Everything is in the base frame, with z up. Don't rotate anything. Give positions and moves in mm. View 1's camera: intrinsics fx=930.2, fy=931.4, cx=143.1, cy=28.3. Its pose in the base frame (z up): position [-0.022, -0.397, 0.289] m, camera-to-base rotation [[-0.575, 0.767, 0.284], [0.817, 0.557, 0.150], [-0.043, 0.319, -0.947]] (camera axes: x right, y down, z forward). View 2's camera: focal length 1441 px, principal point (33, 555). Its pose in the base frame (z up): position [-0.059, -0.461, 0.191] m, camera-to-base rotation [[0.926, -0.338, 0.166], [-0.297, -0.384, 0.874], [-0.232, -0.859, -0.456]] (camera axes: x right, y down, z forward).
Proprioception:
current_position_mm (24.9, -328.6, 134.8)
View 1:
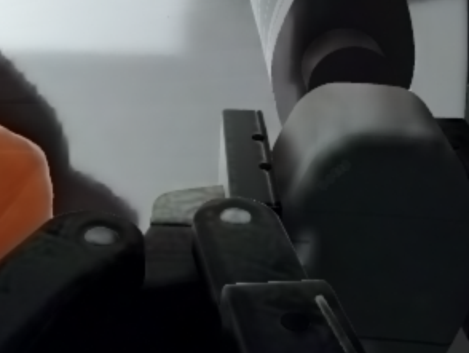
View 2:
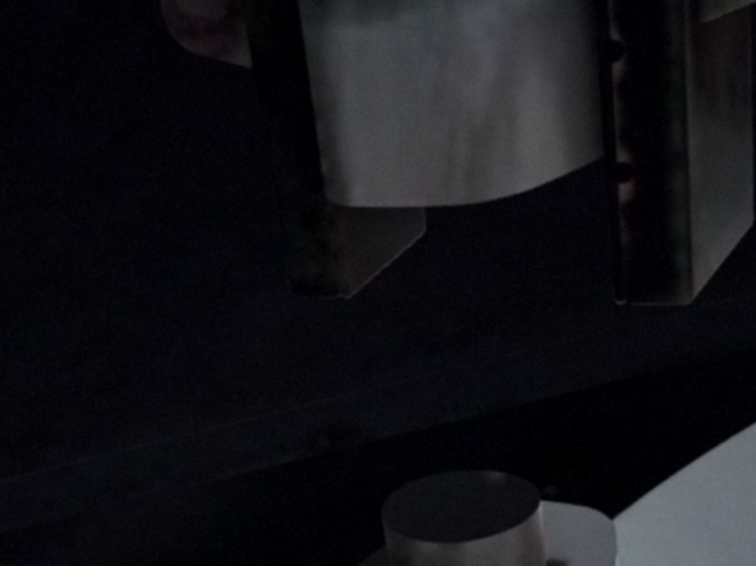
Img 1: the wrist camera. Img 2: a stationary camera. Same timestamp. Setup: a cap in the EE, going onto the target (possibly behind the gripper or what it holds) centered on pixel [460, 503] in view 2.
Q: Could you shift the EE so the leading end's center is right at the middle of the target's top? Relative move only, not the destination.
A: (-8.1, 3.0, -42.2)

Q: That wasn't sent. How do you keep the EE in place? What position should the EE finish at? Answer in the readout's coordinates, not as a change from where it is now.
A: (24.9, -328.6, 134.8)
